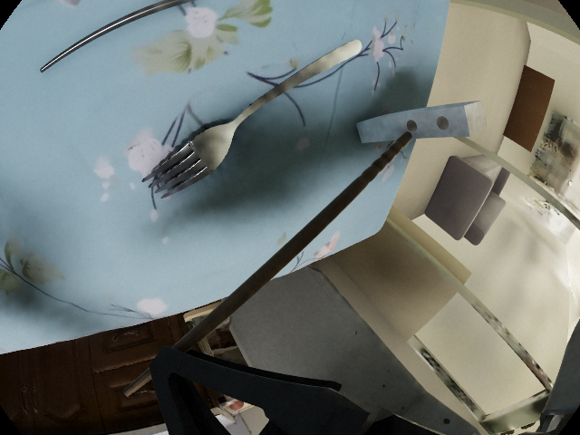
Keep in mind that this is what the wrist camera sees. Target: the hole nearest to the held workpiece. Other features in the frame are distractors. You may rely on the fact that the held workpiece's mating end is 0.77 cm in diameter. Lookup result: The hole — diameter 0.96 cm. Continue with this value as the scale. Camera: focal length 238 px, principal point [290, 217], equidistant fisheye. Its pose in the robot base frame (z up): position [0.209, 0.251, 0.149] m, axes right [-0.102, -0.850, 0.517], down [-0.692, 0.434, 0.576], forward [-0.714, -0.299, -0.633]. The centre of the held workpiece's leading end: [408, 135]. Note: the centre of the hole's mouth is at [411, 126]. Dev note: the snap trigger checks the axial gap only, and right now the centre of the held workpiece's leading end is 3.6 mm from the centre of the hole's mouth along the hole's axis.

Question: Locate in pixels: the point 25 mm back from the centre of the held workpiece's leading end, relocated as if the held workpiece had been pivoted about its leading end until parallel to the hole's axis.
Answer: [388, 143]
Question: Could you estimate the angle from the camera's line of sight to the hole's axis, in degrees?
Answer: 37
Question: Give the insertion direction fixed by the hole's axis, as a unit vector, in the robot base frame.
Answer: [0.00, -1.00, 0.00]
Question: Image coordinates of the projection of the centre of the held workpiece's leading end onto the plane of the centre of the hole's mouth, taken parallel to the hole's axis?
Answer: [410, 134]
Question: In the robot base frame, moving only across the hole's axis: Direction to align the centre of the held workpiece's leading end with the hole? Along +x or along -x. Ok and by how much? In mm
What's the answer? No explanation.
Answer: 7 mm +x
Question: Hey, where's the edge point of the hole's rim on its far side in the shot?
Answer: [407, 127]
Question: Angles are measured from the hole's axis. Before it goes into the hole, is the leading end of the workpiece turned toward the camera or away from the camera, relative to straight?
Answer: away
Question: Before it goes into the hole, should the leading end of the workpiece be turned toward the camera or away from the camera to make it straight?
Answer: toward
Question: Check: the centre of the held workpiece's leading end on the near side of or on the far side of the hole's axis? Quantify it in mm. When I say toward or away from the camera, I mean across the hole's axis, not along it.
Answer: 4 mm to the far side
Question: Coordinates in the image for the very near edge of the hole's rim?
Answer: [416, 124]
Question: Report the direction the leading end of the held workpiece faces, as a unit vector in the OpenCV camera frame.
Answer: [0.71, -0.62, 0.34]
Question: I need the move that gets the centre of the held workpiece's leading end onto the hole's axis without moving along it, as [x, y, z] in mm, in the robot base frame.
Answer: [6.9, 0.0, -0.5]
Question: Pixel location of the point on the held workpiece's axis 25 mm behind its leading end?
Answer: [393, 150]
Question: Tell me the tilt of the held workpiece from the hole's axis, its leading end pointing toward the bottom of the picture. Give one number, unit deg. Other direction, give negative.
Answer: -13
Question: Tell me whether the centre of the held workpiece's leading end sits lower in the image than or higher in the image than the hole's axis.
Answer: lower
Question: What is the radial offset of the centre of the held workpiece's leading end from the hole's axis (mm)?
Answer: 7
